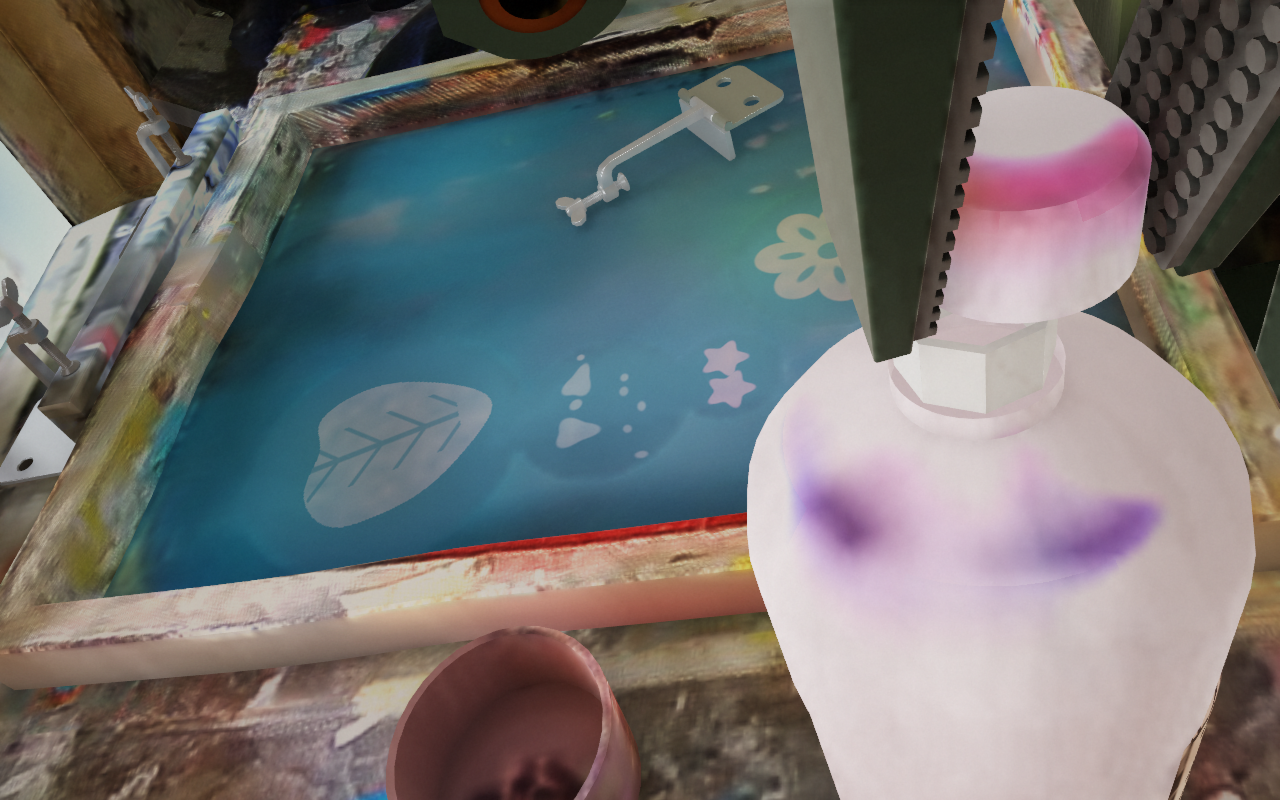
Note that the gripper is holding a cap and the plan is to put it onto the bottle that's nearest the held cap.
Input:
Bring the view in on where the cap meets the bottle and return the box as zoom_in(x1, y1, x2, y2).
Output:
zoom_in(780, 60, 1180, 460)
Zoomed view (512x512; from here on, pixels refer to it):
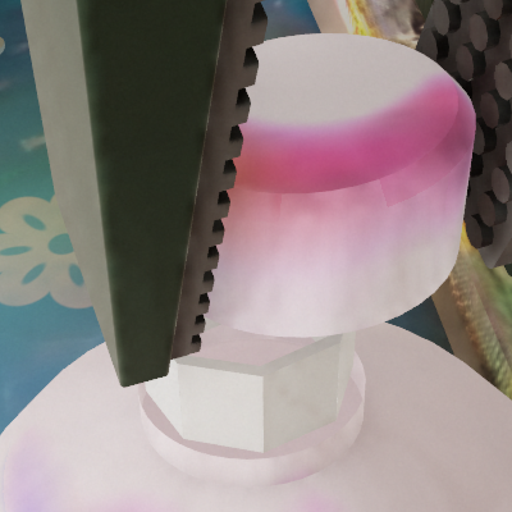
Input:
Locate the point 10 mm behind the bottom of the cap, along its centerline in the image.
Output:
(303, 160)
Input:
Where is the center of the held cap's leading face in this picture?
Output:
(301, 241)
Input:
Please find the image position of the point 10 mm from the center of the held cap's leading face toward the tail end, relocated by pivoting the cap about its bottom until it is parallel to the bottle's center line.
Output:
(303, 160)
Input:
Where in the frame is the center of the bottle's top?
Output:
(246, 300)
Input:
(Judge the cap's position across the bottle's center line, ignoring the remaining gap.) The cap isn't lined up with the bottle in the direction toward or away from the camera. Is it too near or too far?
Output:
Too near
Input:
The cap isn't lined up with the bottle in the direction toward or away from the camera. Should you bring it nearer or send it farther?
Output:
Farther
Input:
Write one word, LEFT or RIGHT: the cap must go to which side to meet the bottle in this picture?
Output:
LEFT
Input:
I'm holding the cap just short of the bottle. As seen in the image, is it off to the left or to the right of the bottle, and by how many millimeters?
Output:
To the right, 5.4 mm
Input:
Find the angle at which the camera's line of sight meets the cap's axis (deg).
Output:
48.5°
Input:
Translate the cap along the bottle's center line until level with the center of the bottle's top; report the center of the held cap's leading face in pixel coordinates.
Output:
(300, 318)
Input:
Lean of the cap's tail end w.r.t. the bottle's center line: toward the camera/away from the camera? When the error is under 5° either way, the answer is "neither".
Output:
neither
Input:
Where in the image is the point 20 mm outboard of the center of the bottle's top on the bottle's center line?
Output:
(242, 149)
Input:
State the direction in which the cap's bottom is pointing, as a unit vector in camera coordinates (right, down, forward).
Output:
[0.26, 0.65, 0.72]
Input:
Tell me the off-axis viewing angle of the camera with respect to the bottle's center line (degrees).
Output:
46.3°
